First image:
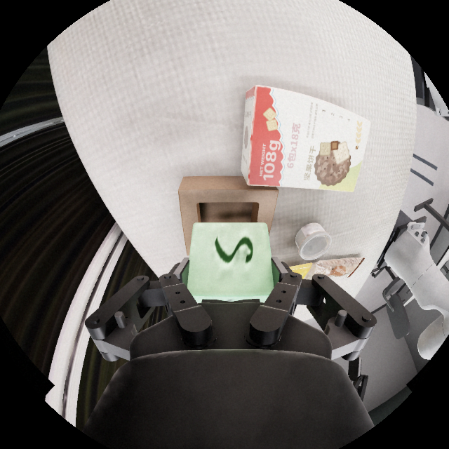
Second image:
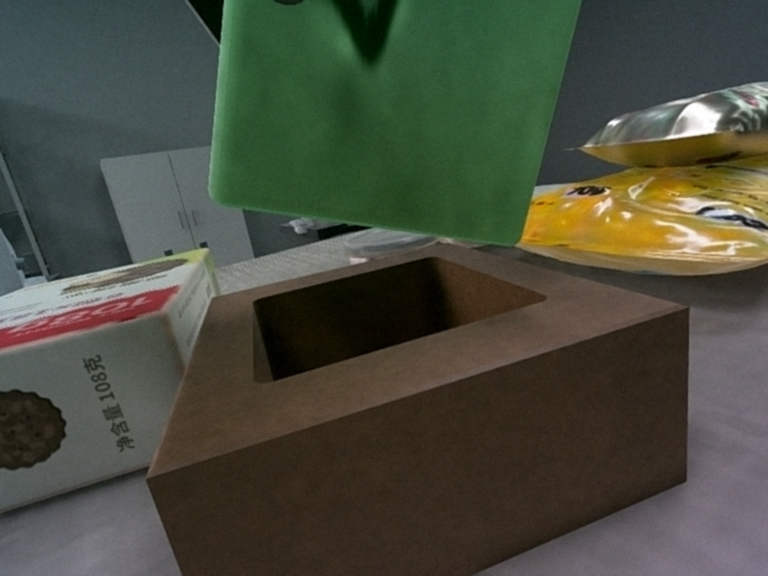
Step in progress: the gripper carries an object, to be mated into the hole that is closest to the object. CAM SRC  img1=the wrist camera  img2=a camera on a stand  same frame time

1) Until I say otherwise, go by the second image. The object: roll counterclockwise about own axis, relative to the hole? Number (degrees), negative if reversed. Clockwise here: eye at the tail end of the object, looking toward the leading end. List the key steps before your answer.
Across its leading end, its midline runs from (213, 190) to (453, 227)
Matched to the hole, that would run from (213, 190) to (456, 228)
So it's rolled about 3° counterclockwise
Answer: 3

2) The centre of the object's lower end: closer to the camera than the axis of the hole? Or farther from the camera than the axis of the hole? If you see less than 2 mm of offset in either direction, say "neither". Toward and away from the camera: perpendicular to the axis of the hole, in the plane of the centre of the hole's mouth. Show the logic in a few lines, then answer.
The second image: leading end at (346, 211), hole at (374, 299)
The first image: leading end at (230, 239), hole at (228, 227)
Let g be the gap along the axis, d the offset away from the second image's camera, and s the offset to the right in the second image
s ≈ -3.2 mm
In the second image it looks 25.5 mm out along the axis: 0.96 g + 0.29 d = 25.5
In the first image it looks 0.9 mm across the axis (right is positive): 0.94 d - 0.35 s = 0.9
Solving: g = 26.6 mm, d = -0.2 mm
Answer: neither

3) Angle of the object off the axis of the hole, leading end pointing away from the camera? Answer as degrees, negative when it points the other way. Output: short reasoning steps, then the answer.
If it were straight, the object would be seen about 85° from end-on
It's seen about 86° from end-on
Its tail end leans 86 - 85 = 1° farther from the camera, so its leading end points closer to the camera
Answer: -1
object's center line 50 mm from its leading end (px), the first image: (230, 283)
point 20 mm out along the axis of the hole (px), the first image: (229, 237)
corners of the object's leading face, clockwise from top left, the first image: (193, 221), (268, 221), (257, 252), (202, 252)
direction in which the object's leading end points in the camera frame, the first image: [0.01, -0.83, 0.56]
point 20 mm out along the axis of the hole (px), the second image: (361, 232)
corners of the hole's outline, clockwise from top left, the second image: (252, 299), (434, 255), (558, 299), (253, 386)
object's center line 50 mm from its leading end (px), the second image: (377, 11)
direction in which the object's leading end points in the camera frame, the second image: [-0.18, 0.96, 0.23]
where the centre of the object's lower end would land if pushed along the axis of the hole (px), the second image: (363, 301)
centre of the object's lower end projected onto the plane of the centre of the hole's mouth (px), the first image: (228, 225)

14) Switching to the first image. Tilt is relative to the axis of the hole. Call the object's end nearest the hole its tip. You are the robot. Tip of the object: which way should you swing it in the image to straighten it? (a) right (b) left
b
